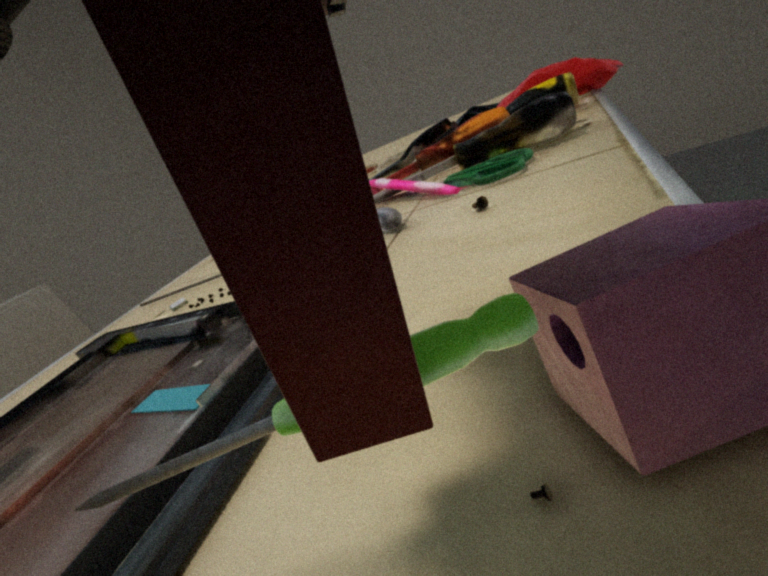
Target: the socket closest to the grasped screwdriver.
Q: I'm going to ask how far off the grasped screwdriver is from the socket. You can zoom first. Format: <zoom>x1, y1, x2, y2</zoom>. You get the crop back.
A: <zoom>410, 200, 620, 410</zoom>
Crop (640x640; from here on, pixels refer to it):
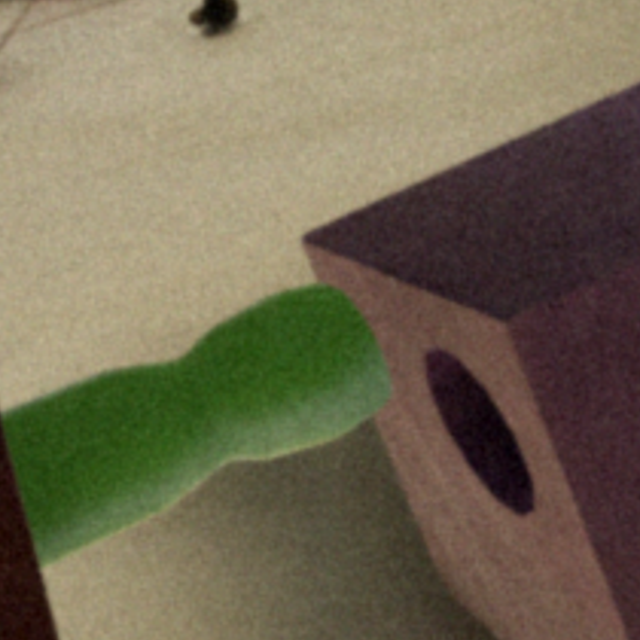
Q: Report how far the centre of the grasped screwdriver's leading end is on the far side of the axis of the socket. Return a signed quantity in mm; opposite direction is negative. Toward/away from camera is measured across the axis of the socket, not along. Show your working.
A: Leading end at (360,340), socket at (476,430)
Gap along the axis ≈ 5.8 mm
Pushed straight in, it lands at (442,304)
Its miss has a component of 32.7 px closer to the camera
Scale that way ≈ 4.71 px/mm
Offset = 32.7 / 4.71 = 6.9 mm
So: -6.9
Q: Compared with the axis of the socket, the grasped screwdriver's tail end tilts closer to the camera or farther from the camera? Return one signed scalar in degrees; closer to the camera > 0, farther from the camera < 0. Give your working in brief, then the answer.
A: If it were straight, the grasped screwdriver would be seen about 76° from end-on
It's seen about 76° from end-on
Its tail end leans 76 - 76 = 0°
So: 0
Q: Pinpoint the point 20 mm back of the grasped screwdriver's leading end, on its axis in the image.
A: (81,463)
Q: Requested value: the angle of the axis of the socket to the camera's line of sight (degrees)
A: 73°
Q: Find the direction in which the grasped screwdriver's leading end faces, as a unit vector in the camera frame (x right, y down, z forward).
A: [0.91, -0.41, -0.06]
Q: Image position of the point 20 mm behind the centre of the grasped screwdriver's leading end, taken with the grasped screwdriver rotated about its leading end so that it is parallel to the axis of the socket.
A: (82,464)
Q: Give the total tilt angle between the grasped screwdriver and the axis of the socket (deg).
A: 0°
